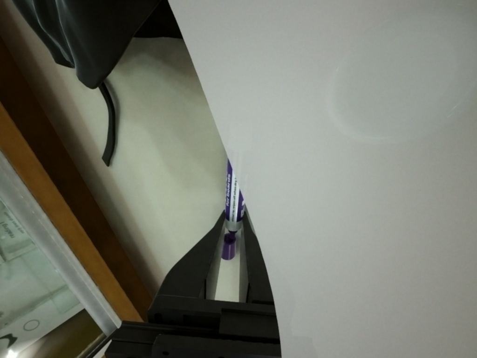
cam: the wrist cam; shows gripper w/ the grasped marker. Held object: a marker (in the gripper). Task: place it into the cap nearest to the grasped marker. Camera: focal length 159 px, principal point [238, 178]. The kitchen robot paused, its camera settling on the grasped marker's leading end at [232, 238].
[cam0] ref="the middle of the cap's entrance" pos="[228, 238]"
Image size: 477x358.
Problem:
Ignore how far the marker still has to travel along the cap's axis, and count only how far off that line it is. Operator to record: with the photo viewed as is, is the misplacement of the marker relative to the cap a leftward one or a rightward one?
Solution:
Rightward

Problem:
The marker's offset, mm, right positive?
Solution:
3.7 mm

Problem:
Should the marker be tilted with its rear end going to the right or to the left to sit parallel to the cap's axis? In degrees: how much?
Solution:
Right, 1°

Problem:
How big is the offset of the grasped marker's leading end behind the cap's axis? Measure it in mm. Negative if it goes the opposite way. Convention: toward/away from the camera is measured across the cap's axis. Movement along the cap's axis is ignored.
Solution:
-5.9

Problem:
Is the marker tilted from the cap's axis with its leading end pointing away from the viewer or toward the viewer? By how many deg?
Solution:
0°
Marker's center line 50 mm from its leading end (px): [235, 198]
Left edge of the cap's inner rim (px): [223, 238]
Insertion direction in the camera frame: [-0.09, 0.87, 0.49]
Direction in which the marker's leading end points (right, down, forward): [-0.07, 0.87, 0.49]
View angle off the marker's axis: 40°
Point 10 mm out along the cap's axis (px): [229, 231]
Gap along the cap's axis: 7.4 mm
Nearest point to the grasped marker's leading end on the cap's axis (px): [229, 233]
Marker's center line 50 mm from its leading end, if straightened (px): [236, 197]
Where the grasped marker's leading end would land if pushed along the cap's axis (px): [231, 243]
